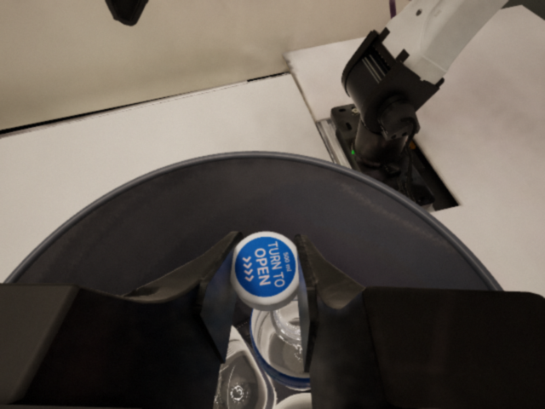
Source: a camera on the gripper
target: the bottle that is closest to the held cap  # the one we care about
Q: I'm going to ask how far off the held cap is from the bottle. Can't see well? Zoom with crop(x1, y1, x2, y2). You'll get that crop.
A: crop(150, 160, 340, 350)
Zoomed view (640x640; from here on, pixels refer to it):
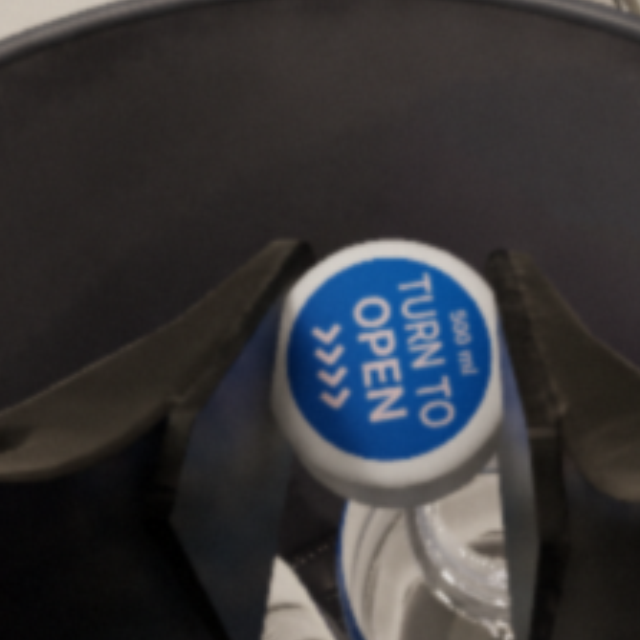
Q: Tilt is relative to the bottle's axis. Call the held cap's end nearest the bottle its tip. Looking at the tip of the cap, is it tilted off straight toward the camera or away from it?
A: Away
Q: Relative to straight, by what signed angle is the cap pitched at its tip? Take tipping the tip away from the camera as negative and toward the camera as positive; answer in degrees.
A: -6.7°
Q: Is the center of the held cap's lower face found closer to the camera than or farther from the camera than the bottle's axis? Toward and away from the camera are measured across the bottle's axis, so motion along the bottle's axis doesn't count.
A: Farther
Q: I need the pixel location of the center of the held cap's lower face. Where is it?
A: [396, 386]
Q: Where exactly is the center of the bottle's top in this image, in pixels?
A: [509, 476]
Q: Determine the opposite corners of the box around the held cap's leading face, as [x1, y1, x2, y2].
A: [280, 275, 513, 508]
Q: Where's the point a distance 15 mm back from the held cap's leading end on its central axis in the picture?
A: [389, 358]
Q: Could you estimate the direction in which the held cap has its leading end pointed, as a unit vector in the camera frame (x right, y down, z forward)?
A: [0.04, 0.43, 0.90]
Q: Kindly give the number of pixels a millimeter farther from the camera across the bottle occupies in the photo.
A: 7.5
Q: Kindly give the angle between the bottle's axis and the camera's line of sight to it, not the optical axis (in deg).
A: 14.4°
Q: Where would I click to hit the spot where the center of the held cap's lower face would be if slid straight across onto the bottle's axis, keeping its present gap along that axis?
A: [510, 453]
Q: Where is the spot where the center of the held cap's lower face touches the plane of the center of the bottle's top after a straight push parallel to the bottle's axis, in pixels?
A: [403, 413]
